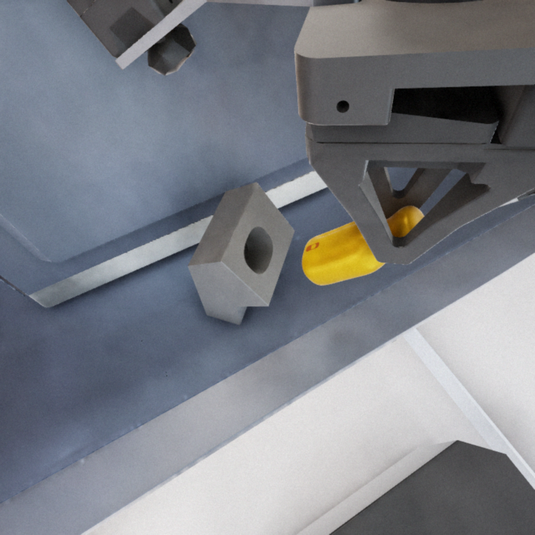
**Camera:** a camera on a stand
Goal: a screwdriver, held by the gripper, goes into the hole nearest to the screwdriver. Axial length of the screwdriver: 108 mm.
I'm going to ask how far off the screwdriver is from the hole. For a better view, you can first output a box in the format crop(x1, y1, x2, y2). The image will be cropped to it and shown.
crop(180, 130, 480, 430)
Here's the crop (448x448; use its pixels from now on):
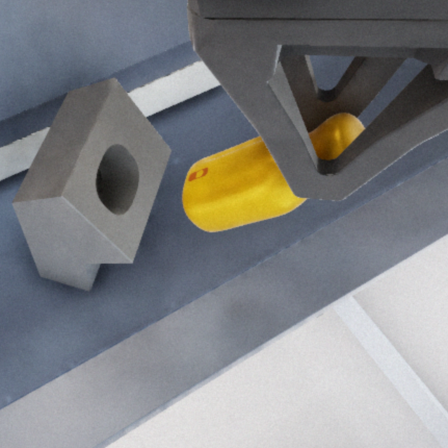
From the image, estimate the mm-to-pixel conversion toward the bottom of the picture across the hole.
2.5
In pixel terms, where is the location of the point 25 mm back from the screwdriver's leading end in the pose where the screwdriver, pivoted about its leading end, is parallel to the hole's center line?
(261, 192)
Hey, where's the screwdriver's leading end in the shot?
(199, 198)
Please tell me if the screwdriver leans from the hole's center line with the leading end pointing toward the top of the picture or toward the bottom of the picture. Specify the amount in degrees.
10.3 deg down
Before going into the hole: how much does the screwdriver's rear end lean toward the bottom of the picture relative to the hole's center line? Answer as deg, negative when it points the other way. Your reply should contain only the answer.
-10.3
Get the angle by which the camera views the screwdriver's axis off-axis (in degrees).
52.5
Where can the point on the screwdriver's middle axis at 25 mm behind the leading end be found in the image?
(254, 180)
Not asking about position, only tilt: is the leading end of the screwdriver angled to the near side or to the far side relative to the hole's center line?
Far side
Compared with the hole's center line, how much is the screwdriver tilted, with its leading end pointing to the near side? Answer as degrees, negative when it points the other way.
-7.3
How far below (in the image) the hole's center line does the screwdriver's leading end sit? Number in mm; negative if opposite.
11
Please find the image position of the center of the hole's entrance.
(118, 179)
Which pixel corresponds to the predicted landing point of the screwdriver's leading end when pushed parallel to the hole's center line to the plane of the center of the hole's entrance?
(134, 205)
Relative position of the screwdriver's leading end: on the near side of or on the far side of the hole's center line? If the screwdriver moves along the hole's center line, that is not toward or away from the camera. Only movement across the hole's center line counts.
Far side
